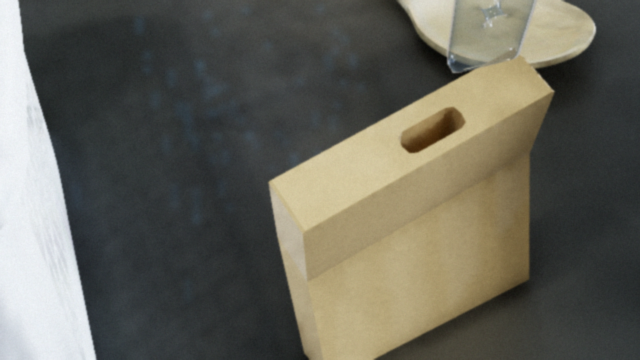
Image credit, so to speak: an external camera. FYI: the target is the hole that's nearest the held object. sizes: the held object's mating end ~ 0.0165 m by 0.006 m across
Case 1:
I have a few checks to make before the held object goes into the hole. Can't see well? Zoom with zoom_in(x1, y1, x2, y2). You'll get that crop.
zoom_in(360, 0, 600, 240)
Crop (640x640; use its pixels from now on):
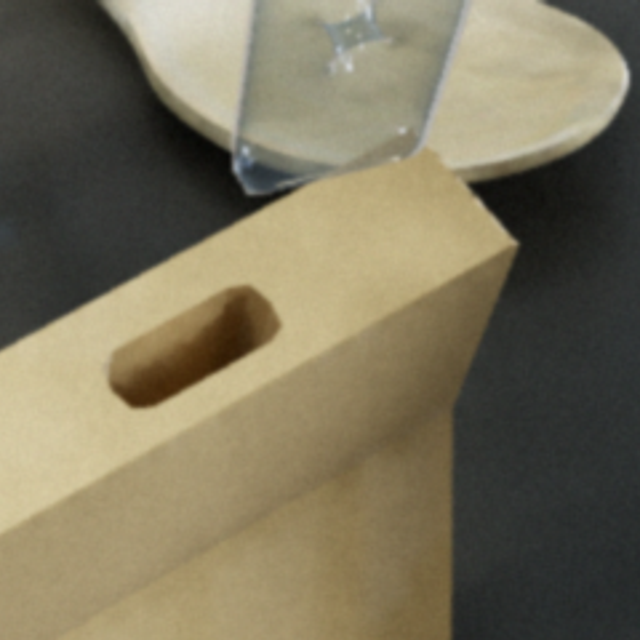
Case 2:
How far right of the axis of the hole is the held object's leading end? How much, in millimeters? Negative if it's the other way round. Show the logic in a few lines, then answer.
Leading end at [325, 155], hole at [192, 346]
Gap along the axis ≈ 20.2 mm
Pushed straight in, it lands at [292, 286]
Its miss has a component of 84.5 px right
Scale that way ≈ 11.28 px/mm
Offset = 84.5 / 11.28 = 7.5 mm
=> 7.5
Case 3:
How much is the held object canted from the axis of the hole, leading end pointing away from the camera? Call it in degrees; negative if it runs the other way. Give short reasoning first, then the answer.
If it were straight, the held object would be seen about 36° from end-on
It's seen about 28° from end-on
Its tail end leans 36 - 28 = 8° towards the camera, so its leading end points away from the camera
=> 8
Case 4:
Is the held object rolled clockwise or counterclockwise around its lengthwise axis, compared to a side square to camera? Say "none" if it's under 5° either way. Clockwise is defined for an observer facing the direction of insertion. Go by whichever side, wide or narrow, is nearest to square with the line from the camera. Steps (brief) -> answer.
Across its leading end, its midline runs from [234, 178] to [415, 133]
Square to the camera, that would run from [233, 133] to [418, 178]
So it's rolled about 31° counterclockwise
=> Counterclockwise
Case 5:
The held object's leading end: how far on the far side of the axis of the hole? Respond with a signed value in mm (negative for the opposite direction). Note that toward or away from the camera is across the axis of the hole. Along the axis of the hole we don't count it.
8.3
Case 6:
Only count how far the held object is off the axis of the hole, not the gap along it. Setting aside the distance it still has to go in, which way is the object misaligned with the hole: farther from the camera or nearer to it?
Farther
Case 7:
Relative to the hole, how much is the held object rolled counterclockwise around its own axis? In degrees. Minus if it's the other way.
-18
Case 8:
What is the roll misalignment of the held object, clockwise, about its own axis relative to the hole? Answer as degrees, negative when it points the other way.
18
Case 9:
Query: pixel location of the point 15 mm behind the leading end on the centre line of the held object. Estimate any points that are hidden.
[349, 64]
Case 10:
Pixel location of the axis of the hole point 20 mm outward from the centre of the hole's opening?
[215, 221]
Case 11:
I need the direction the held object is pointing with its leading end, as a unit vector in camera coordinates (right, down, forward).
[0.05, 0.33, 0.94]
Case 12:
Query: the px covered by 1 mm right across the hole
11.3
